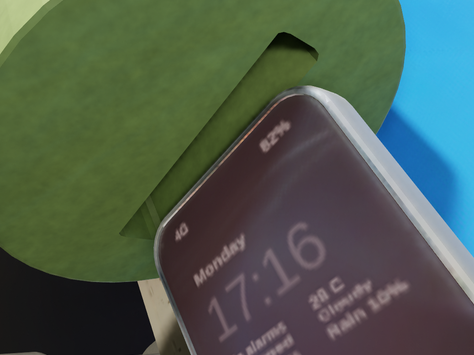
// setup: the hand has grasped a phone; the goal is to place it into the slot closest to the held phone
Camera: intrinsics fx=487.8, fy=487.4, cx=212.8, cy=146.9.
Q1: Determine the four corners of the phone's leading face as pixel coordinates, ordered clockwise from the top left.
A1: (283, 82), (310, 91), (182, 225), (152, 225)
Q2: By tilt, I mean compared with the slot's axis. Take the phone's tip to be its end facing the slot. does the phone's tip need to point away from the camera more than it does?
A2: yes
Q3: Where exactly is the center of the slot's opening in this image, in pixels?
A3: (212, 151)
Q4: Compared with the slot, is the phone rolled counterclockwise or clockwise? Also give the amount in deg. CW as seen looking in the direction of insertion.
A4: counterclockwise, 2°
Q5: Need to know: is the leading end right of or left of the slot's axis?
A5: right
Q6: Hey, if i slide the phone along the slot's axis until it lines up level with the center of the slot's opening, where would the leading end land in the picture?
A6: (219, 151)
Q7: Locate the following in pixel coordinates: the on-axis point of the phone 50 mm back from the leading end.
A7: (317, 326)
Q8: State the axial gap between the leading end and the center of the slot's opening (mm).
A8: 5 mm
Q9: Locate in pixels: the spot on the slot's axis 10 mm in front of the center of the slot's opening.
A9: (226, 175)
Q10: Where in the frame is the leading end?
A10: (225, 163)
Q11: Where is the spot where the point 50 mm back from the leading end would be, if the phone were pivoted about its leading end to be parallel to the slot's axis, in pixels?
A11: (315, 320)
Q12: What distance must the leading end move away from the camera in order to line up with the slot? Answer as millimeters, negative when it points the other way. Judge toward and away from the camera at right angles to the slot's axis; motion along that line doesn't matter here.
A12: -2
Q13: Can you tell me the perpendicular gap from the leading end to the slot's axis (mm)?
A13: 2 mm
